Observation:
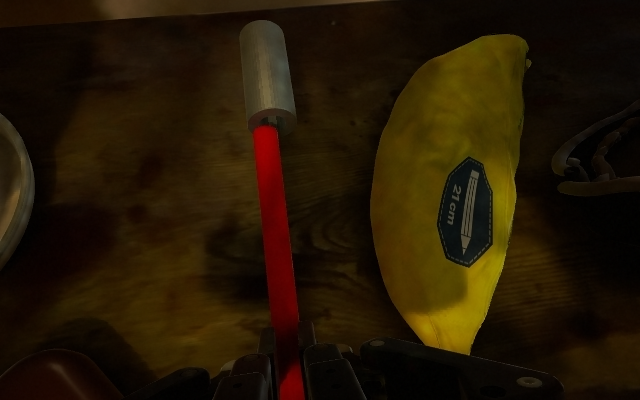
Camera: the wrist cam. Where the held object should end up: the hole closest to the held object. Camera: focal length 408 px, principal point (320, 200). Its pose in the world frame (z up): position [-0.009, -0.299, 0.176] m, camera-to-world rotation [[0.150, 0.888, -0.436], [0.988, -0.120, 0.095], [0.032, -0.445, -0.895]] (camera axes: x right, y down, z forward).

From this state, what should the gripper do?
Swing the held object's rear end 10° nearer to the camera, pivoting on its leading end. Shift the held object 4.1 mm to the right. Then push it straight in.
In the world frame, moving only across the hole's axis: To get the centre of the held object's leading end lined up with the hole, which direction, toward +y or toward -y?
+y
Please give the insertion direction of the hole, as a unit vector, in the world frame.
[-1.00, 0.00, 0.00]
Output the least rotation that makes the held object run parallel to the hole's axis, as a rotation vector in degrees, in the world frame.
[0, -10, 0]
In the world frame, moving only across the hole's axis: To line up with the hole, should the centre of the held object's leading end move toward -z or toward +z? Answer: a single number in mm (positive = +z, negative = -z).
-0.4
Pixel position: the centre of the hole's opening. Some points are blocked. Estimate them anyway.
(272, 124)
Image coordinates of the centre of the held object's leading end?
(264, 128)
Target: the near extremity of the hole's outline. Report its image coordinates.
(271, 115)
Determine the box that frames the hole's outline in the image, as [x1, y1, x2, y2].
[258, 115, 286, 132]
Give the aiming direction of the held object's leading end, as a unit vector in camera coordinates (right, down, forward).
[-0.13, -0.95, 0.27]
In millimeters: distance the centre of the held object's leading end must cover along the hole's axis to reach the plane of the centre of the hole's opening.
2.4 mm
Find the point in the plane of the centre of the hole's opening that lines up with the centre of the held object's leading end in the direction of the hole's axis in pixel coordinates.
(264, 124)
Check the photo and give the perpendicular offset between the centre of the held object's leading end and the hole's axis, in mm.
4.1
